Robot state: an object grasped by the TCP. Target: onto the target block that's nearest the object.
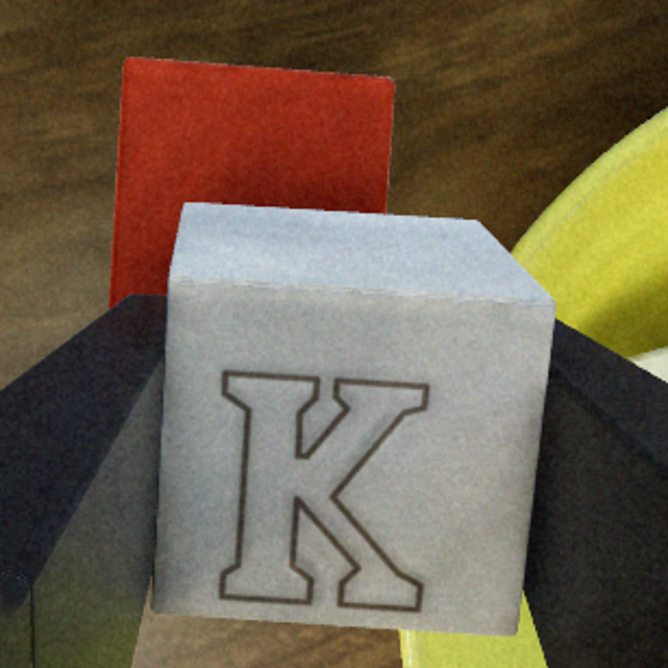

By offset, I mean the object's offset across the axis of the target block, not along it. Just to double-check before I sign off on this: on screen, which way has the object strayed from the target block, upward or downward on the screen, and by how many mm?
Downward, 14.2 mm
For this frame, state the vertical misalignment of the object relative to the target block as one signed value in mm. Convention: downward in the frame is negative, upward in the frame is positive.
-14.2 mm
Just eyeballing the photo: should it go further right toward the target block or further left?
It should go further left.
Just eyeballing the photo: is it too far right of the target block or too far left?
It's too far right.
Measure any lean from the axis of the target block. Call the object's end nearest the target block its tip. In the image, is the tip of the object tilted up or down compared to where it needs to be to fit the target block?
up
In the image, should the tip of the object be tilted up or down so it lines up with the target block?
down
